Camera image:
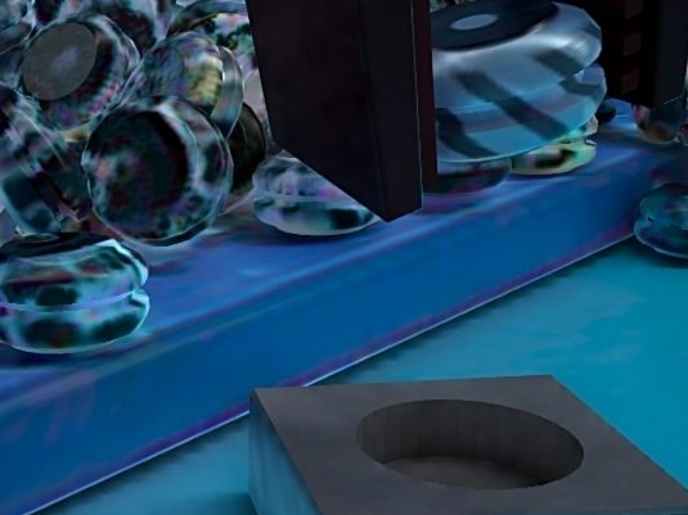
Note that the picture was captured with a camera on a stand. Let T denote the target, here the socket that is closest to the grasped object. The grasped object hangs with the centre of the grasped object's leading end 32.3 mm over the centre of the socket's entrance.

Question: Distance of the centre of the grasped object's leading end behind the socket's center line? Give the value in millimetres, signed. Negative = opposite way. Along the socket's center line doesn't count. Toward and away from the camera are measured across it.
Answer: 4.2
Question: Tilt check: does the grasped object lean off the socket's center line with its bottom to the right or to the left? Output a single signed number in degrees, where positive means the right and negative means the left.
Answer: 10.9
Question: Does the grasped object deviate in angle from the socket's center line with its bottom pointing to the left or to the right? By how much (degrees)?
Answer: 10.9° right
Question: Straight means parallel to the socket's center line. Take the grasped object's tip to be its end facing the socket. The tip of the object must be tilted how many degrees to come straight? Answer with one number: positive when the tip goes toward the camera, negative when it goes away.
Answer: +11.0°
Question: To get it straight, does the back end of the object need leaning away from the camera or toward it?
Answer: Away from the camera
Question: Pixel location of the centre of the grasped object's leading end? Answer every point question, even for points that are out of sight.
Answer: (489, 134)
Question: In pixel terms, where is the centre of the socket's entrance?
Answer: (466, 440)
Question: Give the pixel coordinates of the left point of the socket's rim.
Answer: (355, 429)
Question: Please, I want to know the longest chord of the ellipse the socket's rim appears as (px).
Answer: 229
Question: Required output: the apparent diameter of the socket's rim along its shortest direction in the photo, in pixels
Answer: 87
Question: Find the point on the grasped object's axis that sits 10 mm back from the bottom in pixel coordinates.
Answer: (476, 40)
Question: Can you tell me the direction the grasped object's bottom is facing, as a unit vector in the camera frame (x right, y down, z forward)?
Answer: [0.27, 0.87, 0.40]
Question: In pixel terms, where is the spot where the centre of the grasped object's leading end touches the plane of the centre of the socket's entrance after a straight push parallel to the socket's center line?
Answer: (467, 425)
